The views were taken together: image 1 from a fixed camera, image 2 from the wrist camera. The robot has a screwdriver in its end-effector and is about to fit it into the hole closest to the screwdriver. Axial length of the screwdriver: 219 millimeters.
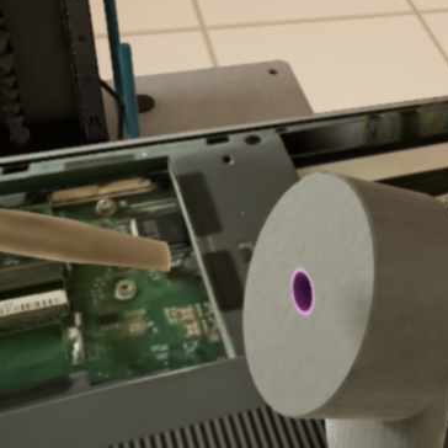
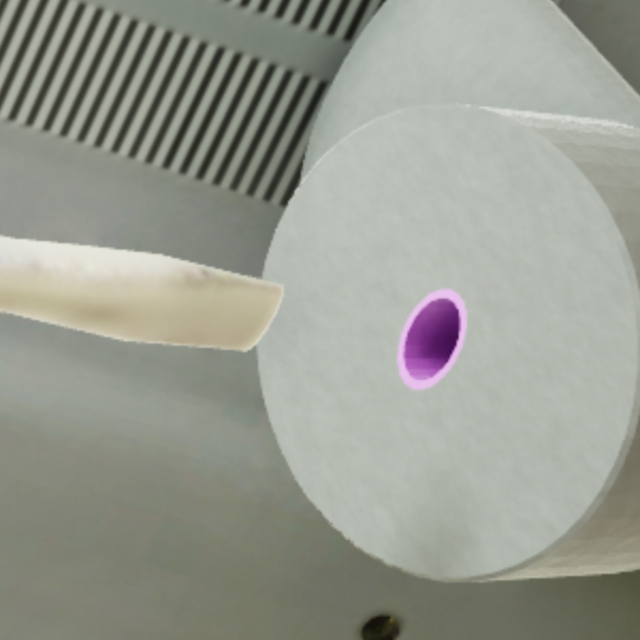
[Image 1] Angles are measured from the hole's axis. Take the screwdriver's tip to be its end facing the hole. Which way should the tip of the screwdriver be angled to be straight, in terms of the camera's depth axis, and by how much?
Away from the camera, 5°
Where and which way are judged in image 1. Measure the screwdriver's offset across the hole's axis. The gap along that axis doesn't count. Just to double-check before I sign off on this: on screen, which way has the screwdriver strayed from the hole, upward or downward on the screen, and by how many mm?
Upward, 3 mm
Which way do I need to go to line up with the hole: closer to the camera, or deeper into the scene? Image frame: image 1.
Closer to the camera.
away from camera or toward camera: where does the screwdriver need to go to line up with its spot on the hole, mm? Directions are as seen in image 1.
toward camera, 1 mm
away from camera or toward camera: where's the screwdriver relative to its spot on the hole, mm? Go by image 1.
away from camera, 1 mm
